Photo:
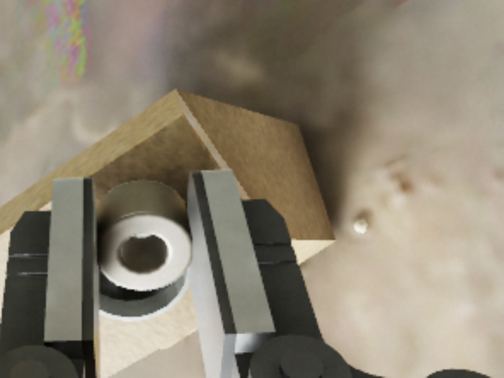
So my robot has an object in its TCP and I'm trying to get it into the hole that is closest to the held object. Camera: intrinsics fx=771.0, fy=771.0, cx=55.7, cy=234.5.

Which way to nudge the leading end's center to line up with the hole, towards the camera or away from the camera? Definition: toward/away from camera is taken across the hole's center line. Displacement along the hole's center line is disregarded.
away
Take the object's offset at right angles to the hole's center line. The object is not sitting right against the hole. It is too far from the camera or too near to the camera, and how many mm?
Too near to the camera, by 11.8 mm.
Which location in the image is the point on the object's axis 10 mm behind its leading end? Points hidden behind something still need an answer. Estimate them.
(144, 251)
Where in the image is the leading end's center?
(140, 218)
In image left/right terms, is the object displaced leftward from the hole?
No
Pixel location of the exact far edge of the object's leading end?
(142, 255)
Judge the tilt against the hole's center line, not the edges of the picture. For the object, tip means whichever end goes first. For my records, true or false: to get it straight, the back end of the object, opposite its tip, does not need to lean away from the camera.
True
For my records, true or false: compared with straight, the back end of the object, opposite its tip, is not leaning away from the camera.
False
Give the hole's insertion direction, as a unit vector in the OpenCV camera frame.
[0.06, -0.43, 0.90]
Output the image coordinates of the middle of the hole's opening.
(130, 268)
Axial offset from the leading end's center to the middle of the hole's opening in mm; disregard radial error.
2.9 mm
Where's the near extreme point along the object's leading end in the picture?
(138, 178)
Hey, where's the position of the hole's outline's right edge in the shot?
(187, 265)
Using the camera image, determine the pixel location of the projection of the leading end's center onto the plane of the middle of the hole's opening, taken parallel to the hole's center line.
(140, 211)
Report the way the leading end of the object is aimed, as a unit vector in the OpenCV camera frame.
[0.03, -0.59, 0.81]
